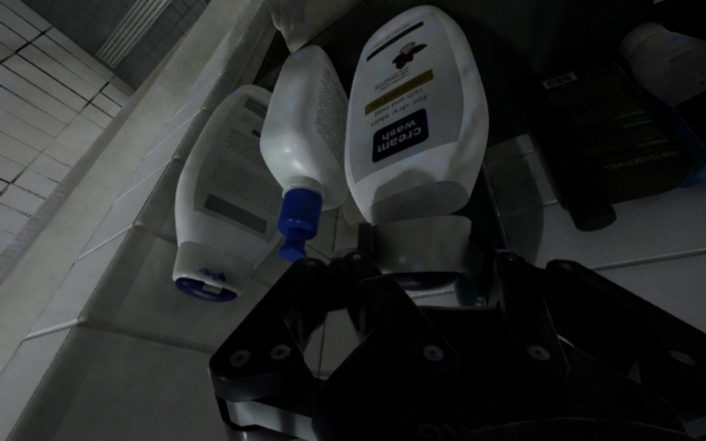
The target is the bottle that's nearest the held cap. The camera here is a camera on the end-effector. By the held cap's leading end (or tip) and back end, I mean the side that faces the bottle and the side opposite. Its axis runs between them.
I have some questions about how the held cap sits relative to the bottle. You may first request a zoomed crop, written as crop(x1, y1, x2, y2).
crop(310, 140, 510, 340)
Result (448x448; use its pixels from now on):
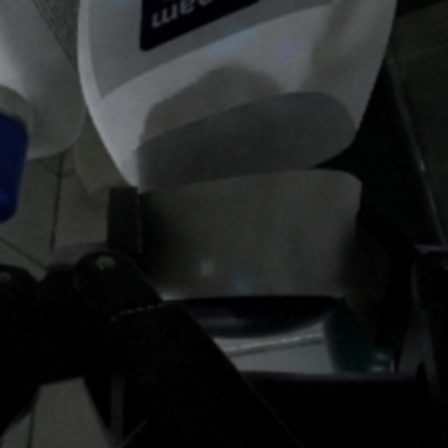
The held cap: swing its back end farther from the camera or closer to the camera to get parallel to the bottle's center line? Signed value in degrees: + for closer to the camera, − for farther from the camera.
+20
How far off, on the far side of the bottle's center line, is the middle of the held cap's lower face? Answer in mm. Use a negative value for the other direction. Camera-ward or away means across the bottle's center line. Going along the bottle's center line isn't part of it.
+2.4
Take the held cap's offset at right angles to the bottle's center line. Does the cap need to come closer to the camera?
Yes.
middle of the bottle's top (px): (231,153)
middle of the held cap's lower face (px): (232,195)
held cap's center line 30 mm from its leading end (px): (238,318)
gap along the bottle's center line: 11.2 mm
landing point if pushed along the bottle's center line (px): (230,159)
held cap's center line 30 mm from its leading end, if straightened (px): (240,307)
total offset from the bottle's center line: 2.4 mm
